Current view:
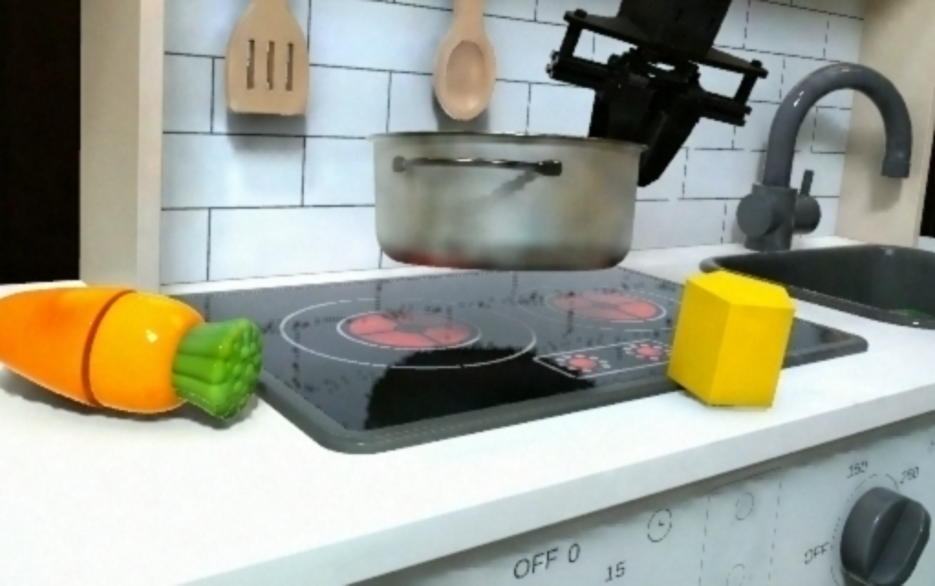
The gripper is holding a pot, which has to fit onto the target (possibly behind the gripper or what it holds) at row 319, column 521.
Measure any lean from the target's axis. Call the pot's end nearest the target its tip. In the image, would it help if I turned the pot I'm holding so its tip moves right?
No

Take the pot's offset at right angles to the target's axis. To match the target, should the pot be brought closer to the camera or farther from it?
Farther

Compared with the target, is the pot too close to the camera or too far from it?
Too close

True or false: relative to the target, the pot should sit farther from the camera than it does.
True

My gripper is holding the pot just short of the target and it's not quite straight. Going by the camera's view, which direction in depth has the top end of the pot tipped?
Away from the camera

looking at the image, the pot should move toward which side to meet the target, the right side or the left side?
the right side

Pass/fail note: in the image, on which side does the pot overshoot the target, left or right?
Left
